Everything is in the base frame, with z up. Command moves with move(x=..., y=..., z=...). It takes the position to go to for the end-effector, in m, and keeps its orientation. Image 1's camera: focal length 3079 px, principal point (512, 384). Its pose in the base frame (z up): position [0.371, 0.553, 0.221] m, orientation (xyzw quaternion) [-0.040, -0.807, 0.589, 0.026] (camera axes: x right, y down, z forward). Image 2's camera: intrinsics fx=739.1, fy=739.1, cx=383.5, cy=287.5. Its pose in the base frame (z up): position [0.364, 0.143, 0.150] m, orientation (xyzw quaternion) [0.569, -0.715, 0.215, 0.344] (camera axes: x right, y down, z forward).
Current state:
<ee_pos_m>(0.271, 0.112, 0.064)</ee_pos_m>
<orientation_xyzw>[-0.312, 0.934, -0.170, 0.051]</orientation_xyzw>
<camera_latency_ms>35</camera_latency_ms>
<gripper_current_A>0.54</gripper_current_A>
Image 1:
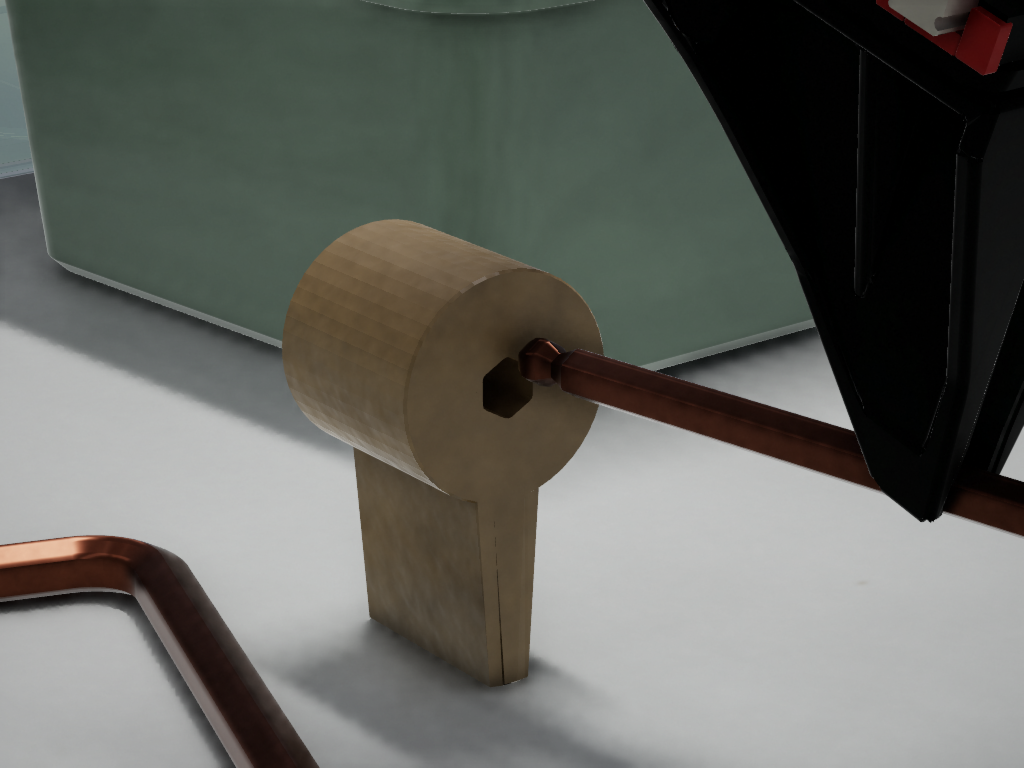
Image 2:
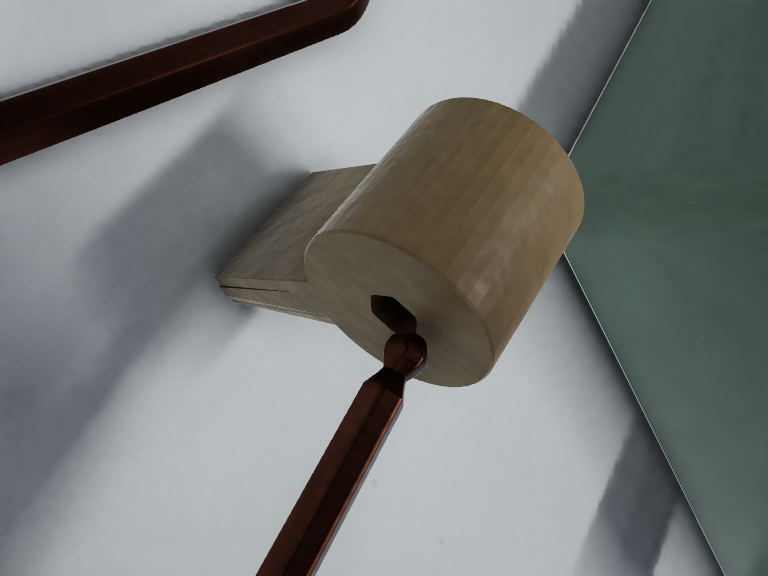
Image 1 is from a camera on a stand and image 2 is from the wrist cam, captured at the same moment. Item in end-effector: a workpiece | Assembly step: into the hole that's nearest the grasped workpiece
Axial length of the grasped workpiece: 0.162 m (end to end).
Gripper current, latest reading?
0.54 A

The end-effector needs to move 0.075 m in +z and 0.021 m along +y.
move(x=0.271, y=0.133, z=0.139)

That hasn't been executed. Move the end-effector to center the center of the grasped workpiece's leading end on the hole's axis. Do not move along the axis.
move(x=0.273, y=0.113, z=0.058)
